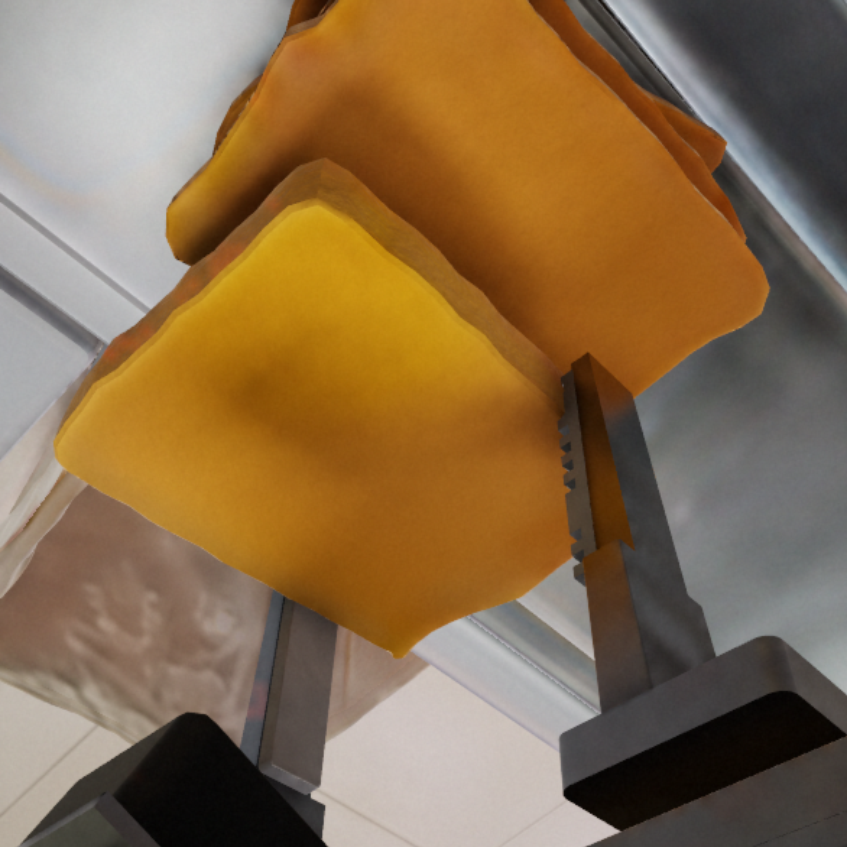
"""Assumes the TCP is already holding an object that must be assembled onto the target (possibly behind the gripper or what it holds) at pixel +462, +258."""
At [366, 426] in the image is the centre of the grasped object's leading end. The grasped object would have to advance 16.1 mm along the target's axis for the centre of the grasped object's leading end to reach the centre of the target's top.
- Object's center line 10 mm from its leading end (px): [363, 465]
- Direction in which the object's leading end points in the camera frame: [-0.01, -0.68, 0.73]
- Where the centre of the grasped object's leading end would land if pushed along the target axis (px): [369, 383]
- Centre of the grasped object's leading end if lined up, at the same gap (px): [466, 294]
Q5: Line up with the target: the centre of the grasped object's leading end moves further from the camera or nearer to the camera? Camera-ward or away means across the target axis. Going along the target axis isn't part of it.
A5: Nearer
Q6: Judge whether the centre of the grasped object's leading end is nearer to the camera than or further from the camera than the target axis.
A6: Further
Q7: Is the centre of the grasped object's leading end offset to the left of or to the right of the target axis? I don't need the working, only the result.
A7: Left
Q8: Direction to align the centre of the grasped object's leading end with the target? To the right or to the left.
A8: Right
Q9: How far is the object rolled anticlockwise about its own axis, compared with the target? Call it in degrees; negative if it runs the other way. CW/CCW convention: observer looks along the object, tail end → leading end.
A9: 0
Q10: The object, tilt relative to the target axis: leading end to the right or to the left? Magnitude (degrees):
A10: 2° right
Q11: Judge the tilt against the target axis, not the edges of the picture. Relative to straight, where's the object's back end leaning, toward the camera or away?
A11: It's leaning away from the camera.
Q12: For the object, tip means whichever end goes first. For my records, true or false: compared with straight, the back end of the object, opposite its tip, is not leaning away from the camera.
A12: False
